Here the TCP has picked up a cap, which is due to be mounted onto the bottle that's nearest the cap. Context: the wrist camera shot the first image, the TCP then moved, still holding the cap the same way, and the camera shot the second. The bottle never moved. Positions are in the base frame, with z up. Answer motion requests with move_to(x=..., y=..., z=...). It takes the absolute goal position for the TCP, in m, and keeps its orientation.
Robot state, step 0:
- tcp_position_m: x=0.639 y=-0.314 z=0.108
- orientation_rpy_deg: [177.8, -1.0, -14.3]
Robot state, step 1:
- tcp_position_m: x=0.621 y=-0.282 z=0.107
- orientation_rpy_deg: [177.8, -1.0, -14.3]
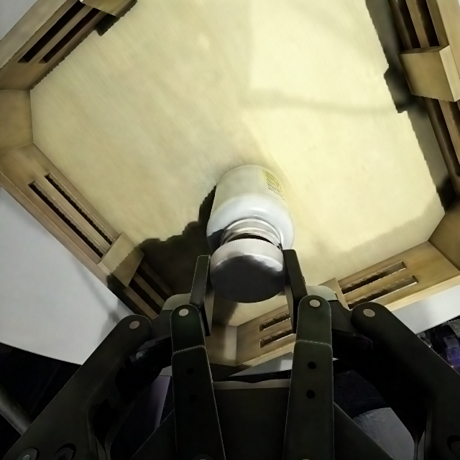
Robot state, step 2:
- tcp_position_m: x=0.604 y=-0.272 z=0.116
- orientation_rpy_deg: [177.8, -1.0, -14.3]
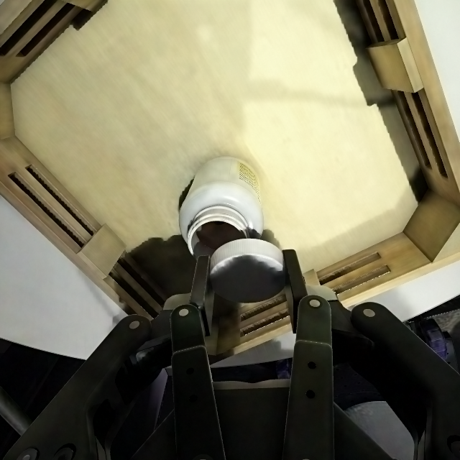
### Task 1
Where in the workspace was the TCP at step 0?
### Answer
x=0.639 y=-0.314 z=0.108
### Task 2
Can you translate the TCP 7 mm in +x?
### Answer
move_to(x=0.611, y=-0.272, z=0.116)
